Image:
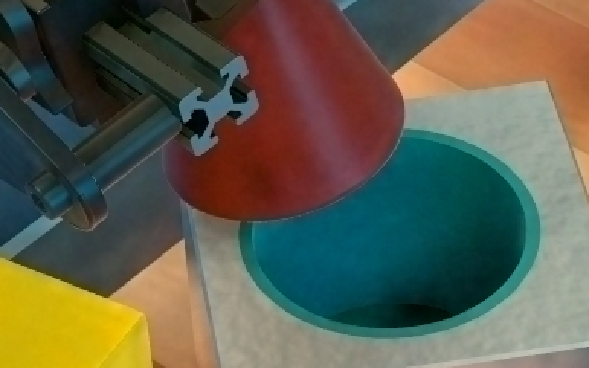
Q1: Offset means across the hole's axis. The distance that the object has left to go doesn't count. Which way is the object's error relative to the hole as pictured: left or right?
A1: Left
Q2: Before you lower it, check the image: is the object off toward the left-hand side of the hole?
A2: Yes
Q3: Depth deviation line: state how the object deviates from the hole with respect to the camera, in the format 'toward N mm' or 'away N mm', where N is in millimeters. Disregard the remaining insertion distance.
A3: away 9 mm
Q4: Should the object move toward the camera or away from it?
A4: toward
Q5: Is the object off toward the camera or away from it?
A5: away
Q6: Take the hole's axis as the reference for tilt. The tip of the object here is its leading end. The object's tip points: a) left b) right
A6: b
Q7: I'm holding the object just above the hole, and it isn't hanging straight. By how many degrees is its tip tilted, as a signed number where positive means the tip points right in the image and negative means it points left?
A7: 11°
